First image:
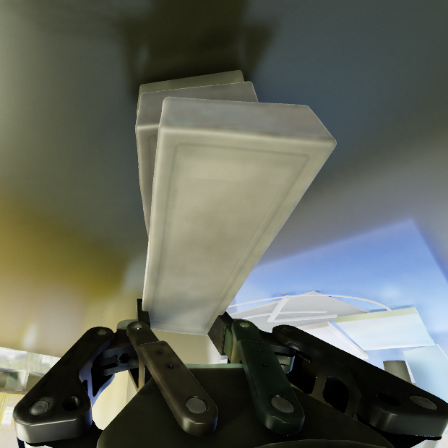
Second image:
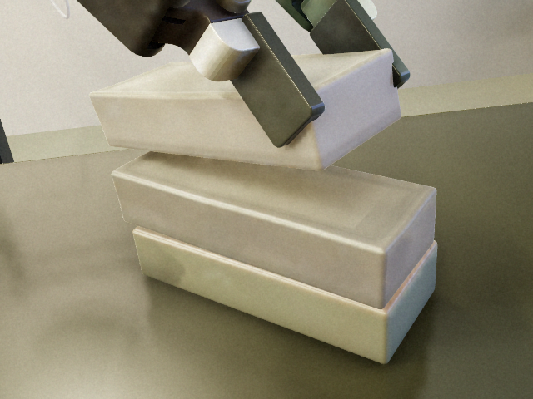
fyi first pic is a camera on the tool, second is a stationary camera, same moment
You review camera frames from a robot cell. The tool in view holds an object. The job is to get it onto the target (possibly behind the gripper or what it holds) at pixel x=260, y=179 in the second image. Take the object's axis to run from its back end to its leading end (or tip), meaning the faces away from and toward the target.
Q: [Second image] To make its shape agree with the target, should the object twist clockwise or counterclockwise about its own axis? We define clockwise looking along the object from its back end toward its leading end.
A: Counterclockwise
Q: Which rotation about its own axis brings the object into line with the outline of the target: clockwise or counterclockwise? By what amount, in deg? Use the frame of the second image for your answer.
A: 8° counterclockwise
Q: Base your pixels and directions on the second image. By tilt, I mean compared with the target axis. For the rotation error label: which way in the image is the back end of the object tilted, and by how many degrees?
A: Left, 8°
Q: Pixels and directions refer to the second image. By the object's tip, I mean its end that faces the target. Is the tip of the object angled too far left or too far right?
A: Too far right
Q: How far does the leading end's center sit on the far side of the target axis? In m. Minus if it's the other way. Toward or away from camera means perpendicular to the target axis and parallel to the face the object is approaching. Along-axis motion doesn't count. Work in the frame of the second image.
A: +0.0099
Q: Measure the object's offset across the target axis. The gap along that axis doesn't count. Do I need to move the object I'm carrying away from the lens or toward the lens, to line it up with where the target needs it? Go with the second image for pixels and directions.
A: I need to move it toward the lens.
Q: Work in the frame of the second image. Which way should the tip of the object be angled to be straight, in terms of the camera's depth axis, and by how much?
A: Away from the camera, 6°
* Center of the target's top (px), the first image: (184, 229)
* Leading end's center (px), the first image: (192, 239)
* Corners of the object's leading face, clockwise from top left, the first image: (163, 94), (310, 103), (205, 304), (142, 298)
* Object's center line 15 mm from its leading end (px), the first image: (194, 260)
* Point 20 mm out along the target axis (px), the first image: (185, 257)
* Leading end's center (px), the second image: (238, 134)
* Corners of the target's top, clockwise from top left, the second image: (106, 173), (181, 131), (438, 185), (382, 251)
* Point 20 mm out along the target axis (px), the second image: (255, 134)
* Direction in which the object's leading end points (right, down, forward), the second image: [0.24, 0.89, 0.39]
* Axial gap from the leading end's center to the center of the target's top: 0.0163 m
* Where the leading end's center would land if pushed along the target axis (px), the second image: (242, 170)
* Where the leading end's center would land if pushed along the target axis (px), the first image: (191, 216)
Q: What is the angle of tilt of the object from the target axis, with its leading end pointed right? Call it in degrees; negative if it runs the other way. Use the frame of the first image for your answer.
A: -1
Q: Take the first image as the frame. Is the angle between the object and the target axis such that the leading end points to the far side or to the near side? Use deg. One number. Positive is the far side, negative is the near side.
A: +10
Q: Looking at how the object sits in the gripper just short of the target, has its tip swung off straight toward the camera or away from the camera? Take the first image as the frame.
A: Its tip has swung 10° away from the camera.
